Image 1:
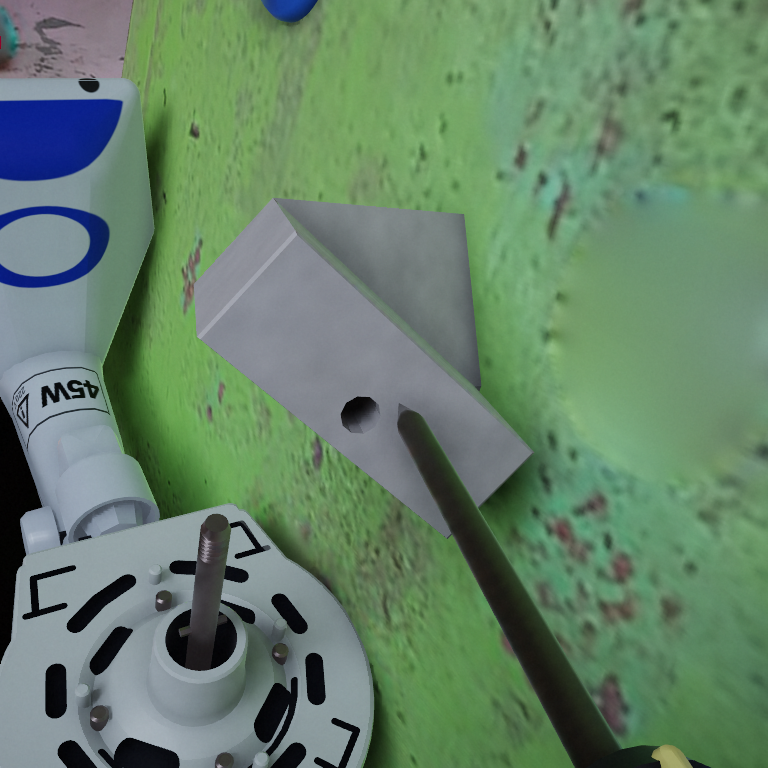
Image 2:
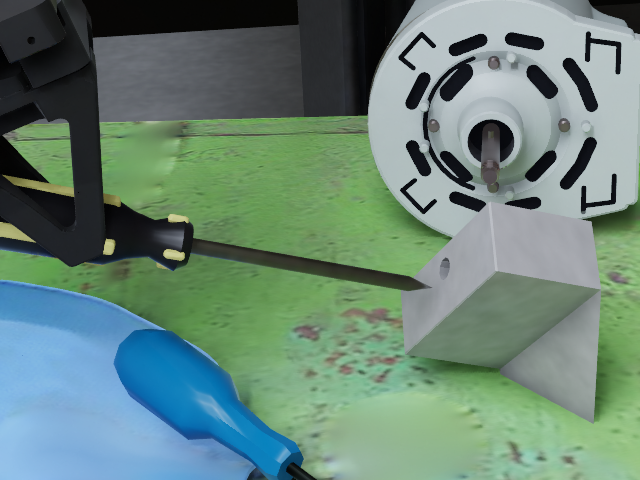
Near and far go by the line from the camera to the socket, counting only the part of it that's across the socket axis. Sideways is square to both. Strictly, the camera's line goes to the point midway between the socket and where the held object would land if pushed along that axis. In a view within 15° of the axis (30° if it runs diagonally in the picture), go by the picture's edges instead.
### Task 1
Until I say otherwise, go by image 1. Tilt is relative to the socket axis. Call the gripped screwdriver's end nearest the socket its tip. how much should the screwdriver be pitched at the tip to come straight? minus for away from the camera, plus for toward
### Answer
-5°

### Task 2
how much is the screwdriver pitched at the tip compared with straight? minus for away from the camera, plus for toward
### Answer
+5°

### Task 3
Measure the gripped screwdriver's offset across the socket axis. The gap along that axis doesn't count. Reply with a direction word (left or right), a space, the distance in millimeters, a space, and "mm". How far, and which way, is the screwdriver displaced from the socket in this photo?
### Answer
right 8.4 mm

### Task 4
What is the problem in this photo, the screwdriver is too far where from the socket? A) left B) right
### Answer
B
